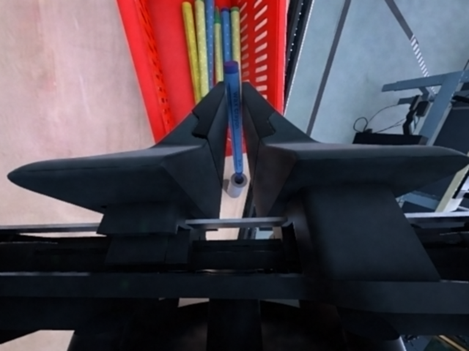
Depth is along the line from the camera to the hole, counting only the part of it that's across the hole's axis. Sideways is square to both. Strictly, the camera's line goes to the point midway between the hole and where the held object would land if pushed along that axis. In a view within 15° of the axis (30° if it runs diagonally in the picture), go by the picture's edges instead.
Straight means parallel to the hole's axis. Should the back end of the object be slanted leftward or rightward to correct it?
It should be slanted rightward.
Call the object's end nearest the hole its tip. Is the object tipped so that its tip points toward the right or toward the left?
Its tip points toward the right.
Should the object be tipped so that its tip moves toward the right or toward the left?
Its tip should move toward the left.
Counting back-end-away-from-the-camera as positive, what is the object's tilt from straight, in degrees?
8 degrees
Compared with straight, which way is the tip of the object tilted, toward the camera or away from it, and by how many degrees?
Toward the camera, 8°
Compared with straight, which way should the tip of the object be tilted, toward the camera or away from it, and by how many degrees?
Away from the camera, 8°
